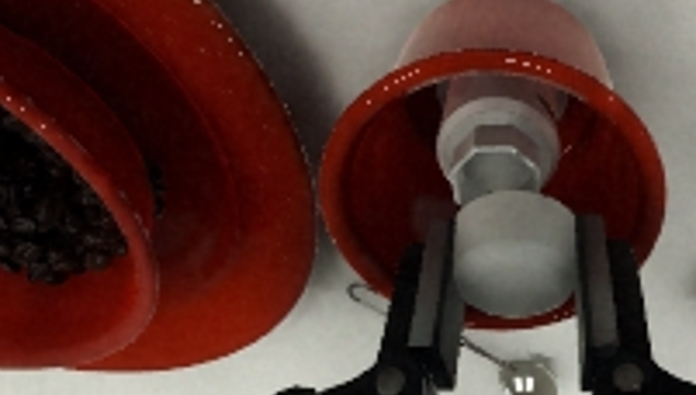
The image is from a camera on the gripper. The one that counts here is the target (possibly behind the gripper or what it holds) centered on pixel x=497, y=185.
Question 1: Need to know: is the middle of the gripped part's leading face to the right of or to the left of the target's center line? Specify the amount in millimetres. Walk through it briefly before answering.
Leading end at [516, 234], target at [497, 185]
Gap along the axis ≈ 19.2 mm
Pushed straight on, it lands at [516, 191]
Its miss has a component of 20.1 px to the right
Scale that way ≈ 3.56 px/mm
Offset = 20.1 / 3.56 = 5.6 mm
So: 5.6 mm right
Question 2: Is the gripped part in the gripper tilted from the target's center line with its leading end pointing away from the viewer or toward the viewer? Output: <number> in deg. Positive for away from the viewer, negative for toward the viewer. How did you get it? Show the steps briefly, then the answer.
If it were straight, the gripped part would be seen about 40° from end-on
It's seen about 51° from end-on
Its rear end leans 51 - 40 = 11° away from the viewer, so its leading end points toward the viewer
So: -11
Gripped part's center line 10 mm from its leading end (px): [515, 267]
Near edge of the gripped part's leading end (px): [519, 190]
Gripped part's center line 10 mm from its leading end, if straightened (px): [515, 261]
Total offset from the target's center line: 5.9 mm
